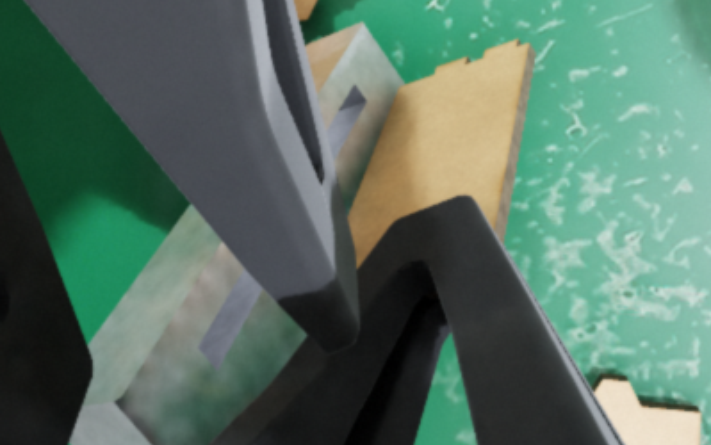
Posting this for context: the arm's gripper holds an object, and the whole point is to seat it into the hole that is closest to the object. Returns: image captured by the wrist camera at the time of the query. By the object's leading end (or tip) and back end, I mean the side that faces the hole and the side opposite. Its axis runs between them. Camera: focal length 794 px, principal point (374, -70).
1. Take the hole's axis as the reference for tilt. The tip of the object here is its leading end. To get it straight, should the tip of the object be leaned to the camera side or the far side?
Lean it 3.9° to the far side.
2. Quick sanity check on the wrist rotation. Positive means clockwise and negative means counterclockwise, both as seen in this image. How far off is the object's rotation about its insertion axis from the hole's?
-2.2°
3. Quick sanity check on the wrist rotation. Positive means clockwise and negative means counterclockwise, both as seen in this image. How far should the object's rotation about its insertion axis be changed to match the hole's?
2.2°
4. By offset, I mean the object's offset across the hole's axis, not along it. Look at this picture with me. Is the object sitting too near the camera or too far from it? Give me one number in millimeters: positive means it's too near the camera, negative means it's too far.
-17.4 mm
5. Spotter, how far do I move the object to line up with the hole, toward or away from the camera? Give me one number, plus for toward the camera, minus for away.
+17.4 mm
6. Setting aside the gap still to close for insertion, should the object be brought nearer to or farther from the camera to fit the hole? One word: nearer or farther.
nearer
